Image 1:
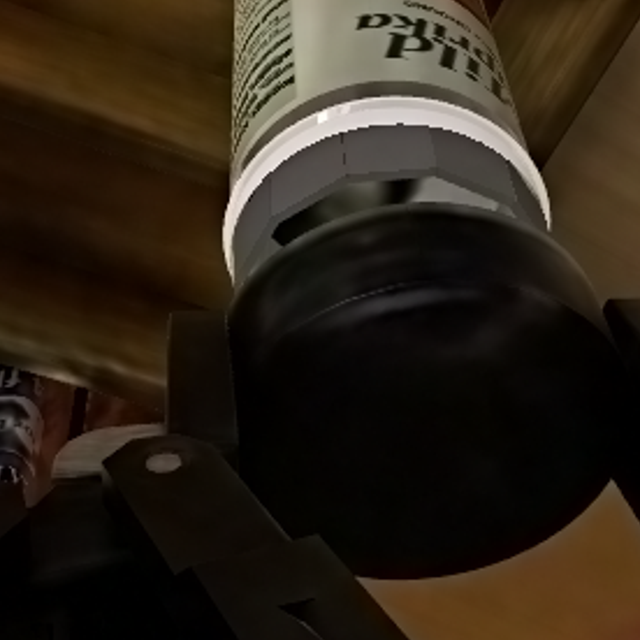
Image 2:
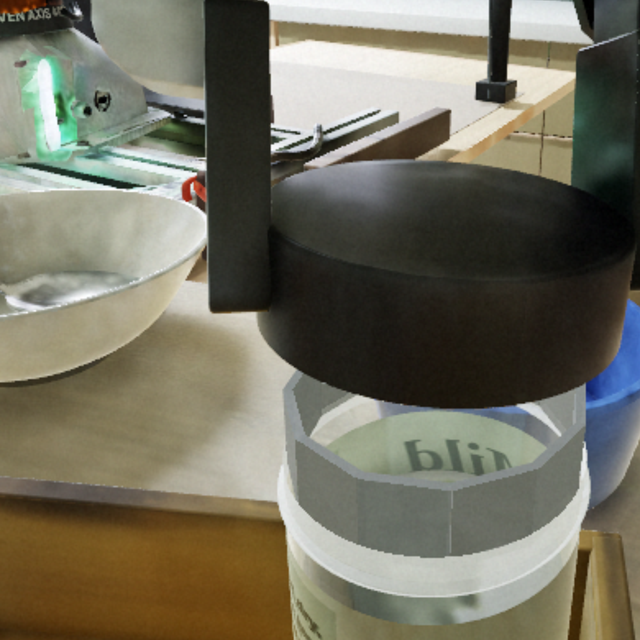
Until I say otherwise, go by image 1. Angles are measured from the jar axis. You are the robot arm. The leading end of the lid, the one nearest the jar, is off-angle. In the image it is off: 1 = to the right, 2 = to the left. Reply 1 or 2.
2
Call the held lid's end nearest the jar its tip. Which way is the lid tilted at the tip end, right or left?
Left
